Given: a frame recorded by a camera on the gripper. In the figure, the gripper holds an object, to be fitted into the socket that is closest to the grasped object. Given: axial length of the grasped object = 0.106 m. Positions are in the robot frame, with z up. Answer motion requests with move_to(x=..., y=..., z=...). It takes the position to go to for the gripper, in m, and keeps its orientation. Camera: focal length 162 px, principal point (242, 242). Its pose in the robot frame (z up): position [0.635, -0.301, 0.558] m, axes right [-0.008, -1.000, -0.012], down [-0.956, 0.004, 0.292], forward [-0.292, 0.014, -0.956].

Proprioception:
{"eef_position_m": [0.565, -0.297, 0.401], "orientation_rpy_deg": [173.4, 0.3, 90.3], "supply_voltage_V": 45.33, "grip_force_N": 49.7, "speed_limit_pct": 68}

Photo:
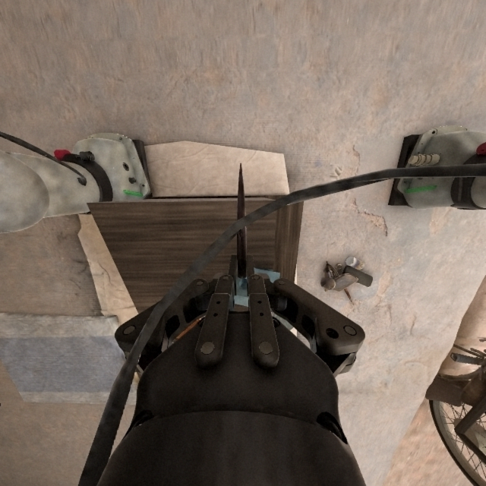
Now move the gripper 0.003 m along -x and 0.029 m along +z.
move_to(x=0.562, y=-0.297, z=0.430)
